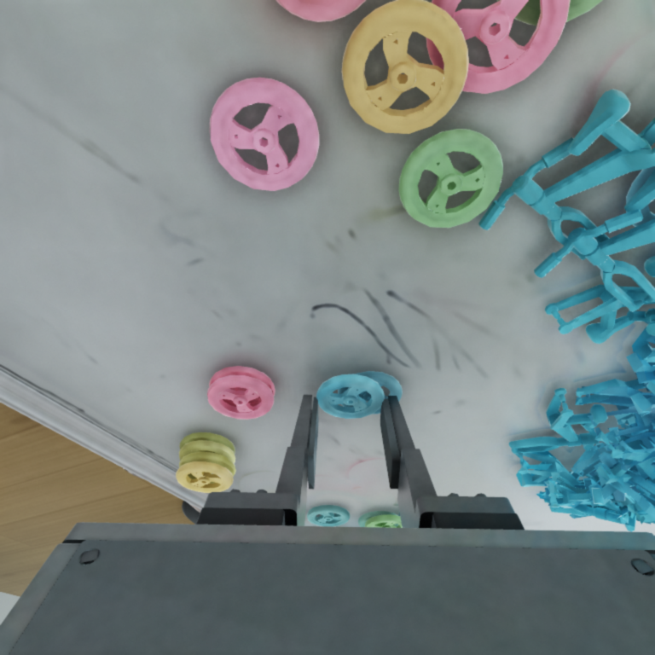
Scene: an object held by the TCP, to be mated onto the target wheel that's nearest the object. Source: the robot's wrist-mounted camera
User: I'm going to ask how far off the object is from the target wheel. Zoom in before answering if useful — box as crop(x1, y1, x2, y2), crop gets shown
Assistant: crop(240, 310, 440, 510)
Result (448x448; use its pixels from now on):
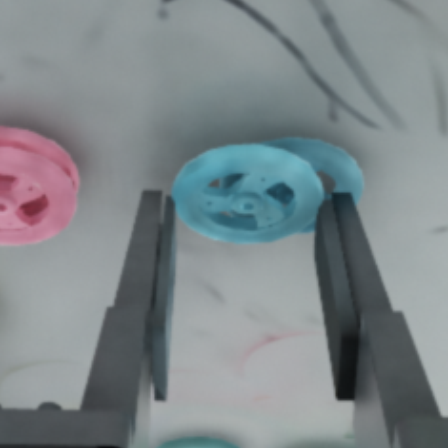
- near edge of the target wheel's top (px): [289, 152]
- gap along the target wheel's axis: 2.1 mm
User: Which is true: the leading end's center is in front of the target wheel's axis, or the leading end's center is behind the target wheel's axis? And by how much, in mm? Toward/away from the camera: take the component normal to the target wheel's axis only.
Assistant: in front, 7.5 mm
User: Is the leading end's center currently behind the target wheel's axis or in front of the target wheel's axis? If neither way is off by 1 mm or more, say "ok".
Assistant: in front
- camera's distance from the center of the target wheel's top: 20.5 cm
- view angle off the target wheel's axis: 54 deg
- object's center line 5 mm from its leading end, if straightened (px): [248, 206]
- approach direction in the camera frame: [0.01, -0.70, 0.72]
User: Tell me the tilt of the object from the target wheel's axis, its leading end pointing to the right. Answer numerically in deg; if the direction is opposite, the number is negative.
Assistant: 1
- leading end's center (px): [247, 186]
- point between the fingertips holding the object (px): [246, 225]
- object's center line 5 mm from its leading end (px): [247, 206]
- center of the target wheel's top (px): [291, 197]
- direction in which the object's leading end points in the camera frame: [0.03, -0.71, 0.70]
